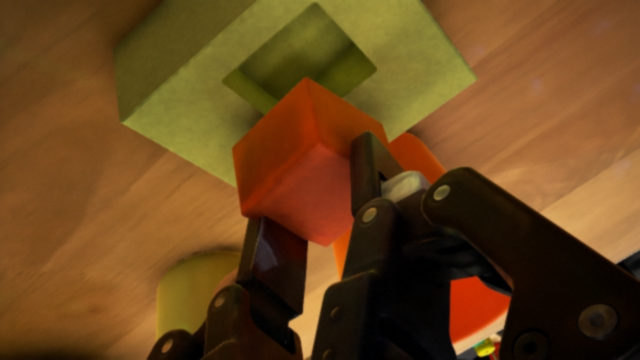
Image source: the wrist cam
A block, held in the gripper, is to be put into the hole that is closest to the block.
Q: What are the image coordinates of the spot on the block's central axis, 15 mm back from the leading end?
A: [315, 169]
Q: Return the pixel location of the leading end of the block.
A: [308, 135]
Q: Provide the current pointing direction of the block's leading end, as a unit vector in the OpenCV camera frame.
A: [-0.18, -0.77, 0.62]
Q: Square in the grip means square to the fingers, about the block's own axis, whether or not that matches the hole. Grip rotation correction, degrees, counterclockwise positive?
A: -10°
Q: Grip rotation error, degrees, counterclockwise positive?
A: +10°
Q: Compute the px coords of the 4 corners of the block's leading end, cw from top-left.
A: [229, 147], [305, 74], [385, 122], [310, 184]
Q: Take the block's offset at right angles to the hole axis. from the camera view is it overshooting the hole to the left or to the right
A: to the left
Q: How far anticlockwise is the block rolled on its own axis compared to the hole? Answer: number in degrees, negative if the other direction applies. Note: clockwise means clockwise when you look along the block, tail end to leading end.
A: 10
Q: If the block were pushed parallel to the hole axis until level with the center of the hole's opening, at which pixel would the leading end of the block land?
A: [300, 115]
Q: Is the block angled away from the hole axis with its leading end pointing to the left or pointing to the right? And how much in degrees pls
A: Right, 6°
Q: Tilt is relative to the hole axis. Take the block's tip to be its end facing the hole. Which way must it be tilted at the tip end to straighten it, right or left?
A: left
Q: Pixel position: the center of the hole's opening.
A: [303, 75]
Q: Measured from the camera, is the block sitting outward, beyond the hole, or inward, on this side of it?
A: Outward
